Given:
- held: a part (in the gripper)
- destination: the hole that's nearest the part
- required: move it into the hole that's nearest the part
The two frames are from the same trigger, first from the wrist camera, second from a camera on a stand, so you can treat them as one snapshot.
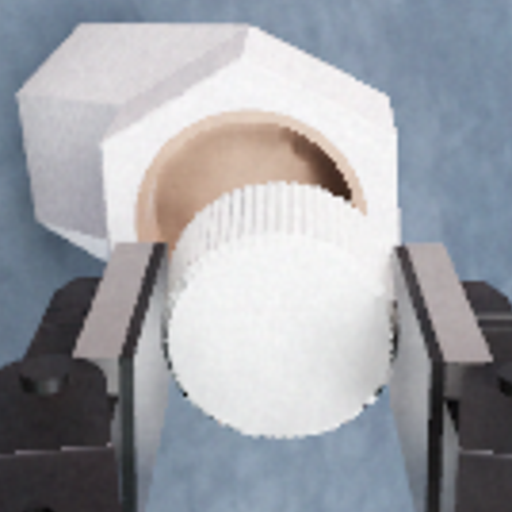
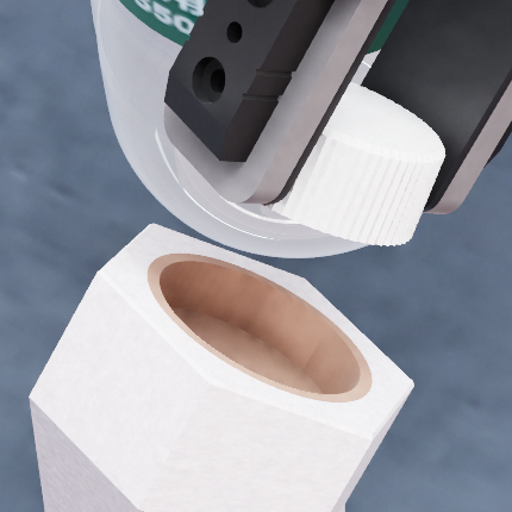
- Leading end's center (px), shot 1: [280, 283]
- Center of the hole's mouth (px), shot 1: [250, 222]
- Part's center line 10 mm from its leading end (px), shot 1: [280, 325]
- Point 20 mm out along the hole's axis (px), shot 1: [242, 276]
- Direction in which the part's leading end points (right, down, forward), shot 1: [0.04, -0.33, 0.94]
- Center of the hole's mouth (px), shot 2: [260, 326]
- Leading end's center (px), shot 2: [312, 195]
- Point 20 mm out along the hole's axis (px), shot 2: [324, 214]
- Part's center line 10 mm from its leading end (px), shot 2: [338, 132]
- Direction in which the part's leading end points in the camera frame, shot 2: [-0.38, 0.88, 0.28]
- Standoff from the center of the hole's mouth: 23.4 mm
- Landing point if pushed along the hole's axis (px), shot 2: [237, 327]
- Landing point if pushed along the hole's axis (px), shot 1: [285, 219]

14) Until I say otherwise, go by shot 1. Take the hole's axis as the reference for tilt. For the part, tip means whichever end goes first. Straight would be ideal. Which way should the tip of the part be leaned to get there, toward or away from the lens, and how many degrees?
Away from the lens, 7°

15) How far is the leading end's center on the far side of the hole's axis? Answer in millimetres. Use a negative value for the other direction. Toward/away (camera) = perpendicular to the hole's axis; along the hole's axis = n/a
-1.1

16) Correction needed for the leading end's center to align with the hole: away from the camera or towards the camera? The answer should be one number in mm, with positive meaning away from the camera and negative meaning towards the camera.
1.1

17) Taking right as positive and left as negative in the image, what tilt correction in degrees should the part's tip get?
2°

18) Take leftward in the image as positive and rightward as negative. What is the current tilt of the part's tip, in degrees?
2°

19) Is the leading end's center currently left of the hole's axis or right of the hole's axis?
Right

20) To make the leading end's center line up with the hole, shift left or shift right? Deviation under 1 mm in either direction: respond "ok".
Left

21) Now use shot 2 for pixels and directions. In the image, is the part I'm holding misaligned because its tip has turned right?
Yes

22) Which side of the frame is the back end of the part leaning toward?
Left
